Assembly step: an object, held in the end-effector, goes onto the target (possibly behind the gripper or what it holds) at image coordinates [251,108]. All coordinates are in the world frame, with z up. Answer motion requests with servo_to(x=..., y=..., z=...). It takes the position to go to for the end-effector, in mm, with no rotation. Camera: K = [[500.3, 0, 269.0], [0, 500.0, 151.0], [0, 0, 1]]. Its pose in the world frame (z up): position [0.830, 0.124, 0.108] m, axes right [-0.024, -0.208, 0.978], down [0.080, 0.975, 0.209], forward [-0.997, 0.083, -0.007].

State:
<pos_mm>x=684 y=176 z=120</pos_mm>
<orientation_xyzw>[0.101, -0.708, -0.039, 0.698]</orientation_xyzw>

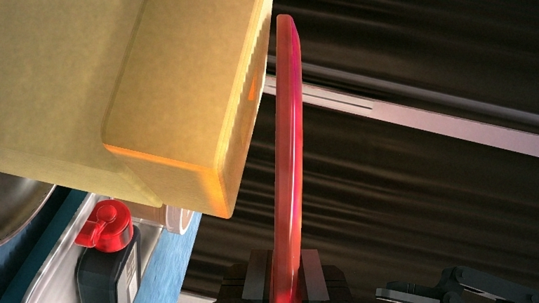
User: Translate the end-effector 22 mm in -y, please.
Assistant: servo_to(x=684, y=154, z=120)
